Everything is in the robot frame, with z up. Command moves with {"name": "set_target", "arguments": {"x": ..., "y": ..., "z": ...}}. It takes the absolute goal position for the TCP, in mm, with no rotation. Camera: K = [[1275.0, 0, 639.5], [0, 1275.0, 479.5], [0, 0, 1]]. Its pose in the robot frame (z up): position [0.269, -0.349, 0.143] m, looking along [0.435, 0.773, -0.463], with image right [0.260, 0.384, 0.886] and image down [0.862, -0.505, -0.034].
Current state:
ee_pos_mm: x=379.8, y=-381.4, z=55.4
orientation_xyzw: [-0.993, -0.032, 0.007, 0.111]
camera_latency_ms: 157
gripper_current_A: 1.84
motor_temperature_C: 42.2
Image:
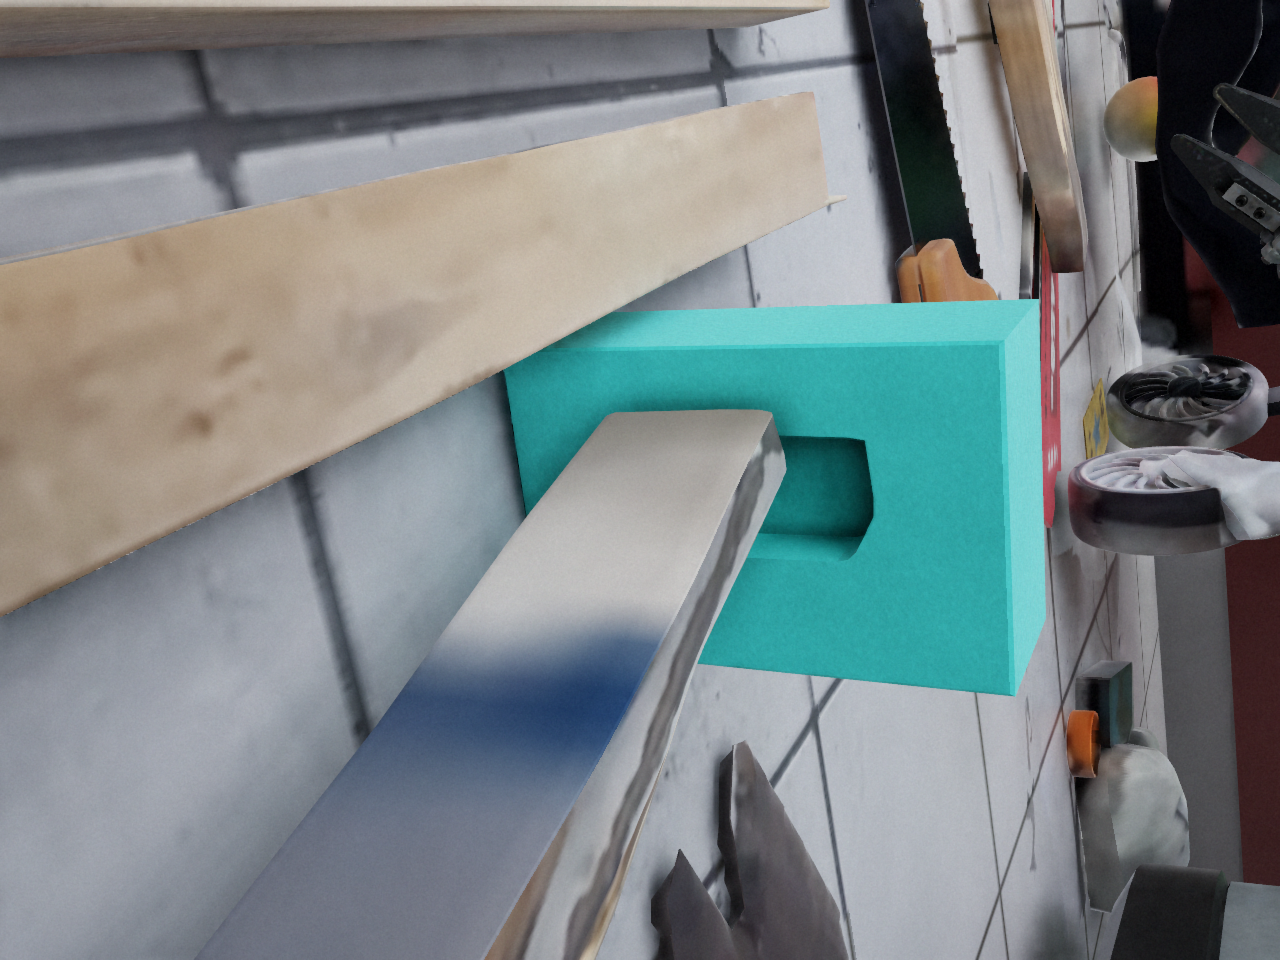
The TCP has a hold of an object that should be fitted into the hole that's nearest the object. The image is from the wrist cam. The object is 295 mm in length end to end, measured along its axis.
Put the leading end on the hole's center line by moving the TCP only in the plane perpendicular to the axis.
{"name": "set_target", "arguments": {"x": 389.1, "y": -383.3, "z": 67.5}}
